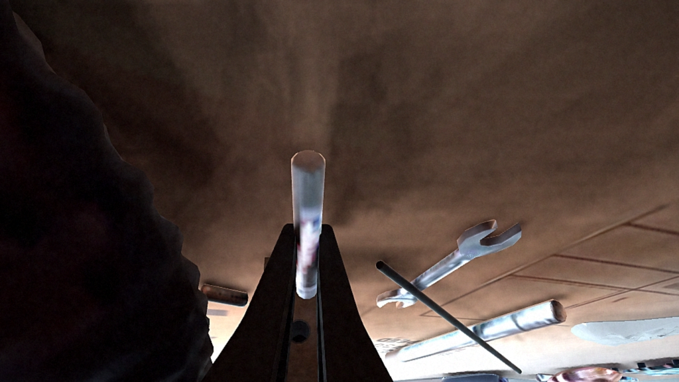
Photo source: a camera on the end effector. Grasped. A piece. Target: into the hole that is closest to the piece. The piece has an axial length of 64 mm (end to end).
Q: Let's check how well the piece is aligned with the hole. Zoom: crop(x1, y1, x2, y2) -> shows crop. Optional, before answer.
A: crop(220, 220, 370, 370)
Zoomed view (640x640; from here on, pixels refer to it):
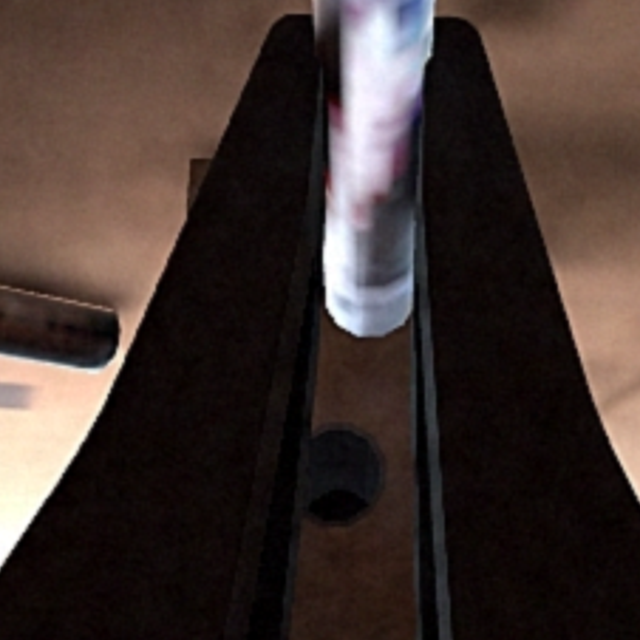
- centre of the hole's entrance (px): (336, 474)
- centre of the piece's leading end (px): (370, 298)
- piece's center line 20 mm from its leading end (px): (372, 178)
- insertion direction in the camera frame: [-0.09, 0.55, 0.83]
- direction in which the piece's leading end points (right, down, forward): [-0.08, 0.65, 0.75]

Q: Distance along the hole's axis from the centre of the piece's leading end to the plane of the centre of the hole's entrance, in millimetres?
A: Hard to tell when looking along the axis: probably 21 to 37 mm. A side view would help.
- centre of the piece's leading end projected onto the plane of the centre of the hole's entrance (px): (367, 378)

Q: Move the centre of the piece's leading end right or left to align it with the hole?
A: left

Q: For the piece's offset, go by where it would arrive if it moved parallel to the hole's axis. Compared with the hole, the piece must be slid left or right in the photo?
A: Left

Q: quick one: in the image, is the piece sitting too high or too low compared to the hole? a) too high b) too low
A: a

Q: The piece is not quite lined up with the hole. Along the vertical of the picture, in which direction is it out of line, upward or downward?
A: Upward

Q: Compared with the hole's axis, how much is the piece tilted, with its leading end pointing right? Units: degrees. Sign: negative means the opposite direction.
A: 1

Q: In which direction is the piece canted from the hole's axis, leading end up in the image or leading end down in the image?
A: down
